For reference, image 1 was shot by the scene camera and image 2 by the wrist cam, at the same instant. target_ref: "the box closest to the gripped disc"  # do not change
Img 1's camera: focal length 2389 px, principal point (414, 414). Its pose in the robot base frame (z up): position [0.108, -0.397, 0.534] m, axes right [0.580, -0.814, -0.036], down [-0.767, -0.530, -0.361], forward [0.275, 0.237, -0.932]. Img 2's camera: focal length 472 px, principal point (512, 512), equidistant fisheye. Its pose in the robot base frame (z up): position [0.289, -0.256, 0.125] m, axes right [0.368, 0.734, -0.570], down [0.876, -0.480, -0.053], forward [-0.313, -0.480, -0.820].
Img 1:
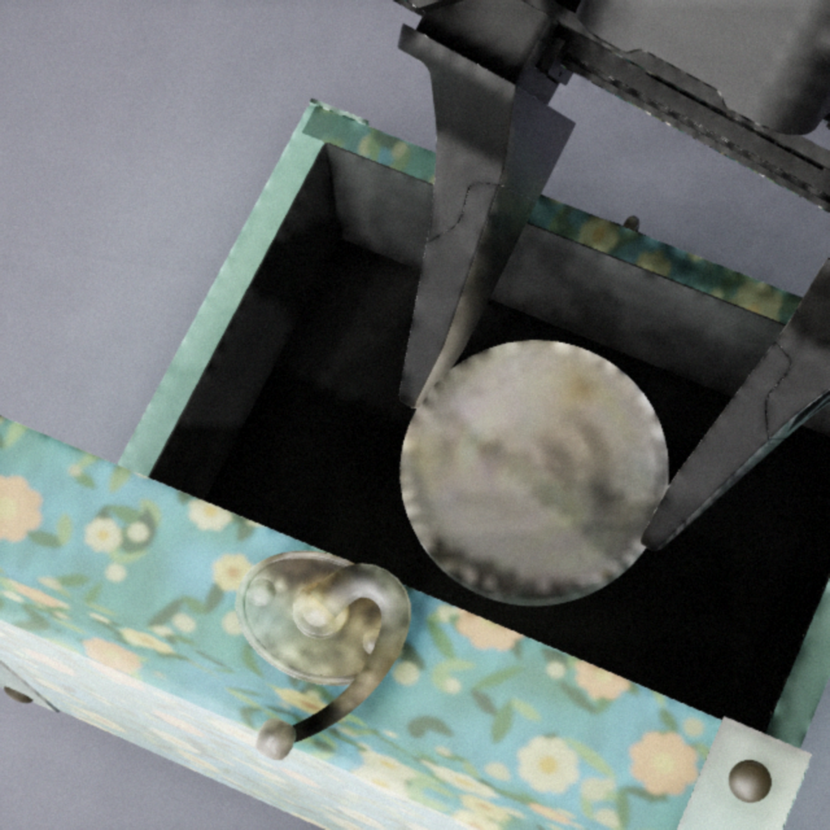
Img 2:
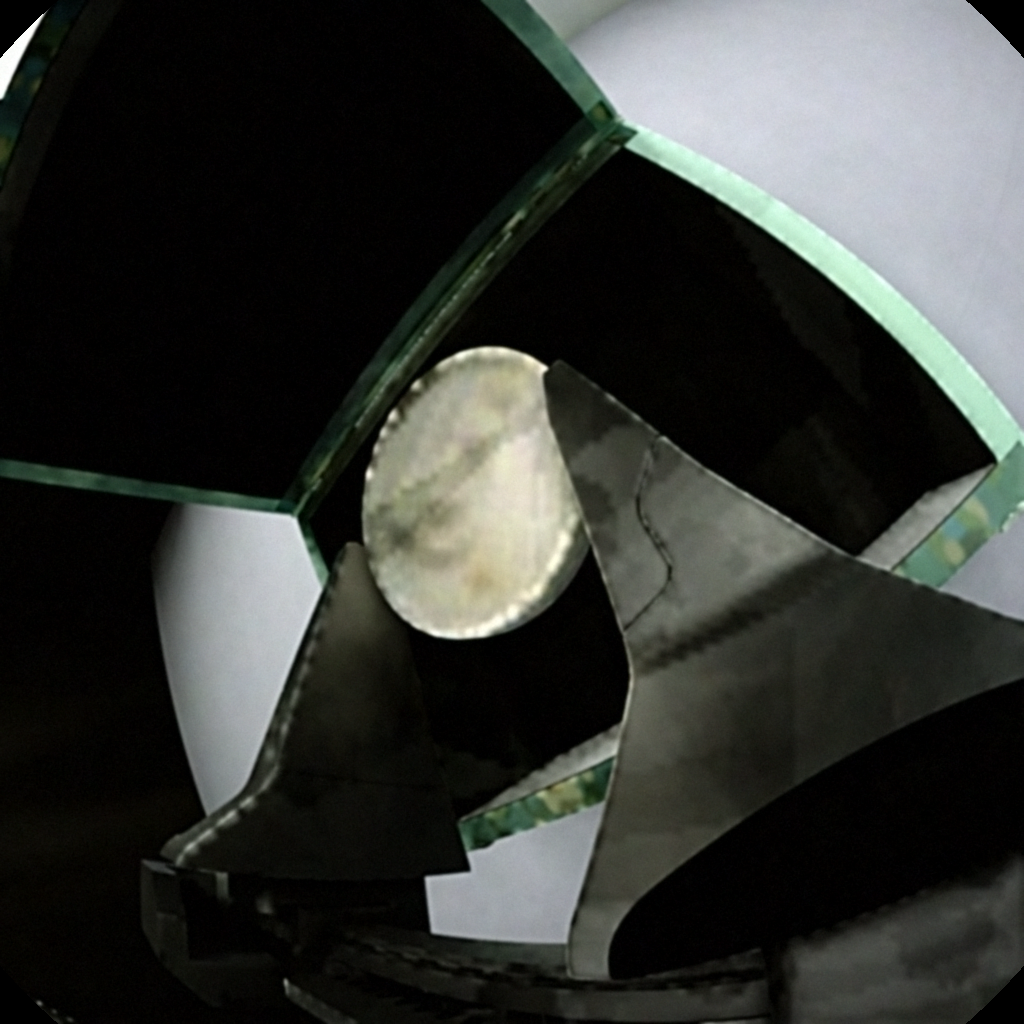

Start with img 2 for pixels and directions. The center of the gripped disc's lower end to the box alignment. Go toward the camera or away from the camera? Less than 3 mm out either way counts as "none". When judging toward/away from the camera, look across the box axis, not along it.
Toward
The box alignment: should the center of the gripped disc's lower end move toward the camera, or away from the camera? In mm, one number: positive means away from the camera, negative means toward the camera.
-9.3
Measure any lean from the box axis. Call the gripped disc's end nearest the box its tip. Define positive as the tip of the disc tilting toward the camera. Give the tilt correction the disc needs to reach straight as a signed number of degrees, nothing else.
-3
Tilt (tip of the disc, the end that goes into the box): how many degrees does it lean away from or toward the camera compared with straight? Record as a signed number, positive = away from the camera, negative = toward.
-3°
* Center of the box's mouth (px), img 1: (518, 453)
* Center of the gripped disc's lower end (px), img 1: (535, 477)
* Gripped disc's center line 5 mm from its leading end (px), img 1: (534, 471)
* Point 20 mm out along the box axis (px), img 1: (519, 420)
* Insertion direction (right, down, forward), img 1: [0.04, 0.36, 0.93]
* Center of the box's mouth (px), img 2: (539, 499)
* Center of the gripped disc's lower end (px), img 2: (478, 493)
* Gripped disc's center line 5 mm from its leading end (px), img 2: (461, 489)
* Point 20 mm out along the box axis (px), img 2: (477, 491)
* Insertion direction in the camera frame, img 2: [0.57, 0.05, 0.82]
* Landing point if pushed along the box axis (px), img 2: (502, 497)
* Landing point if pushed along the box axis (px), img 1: (535, 490)
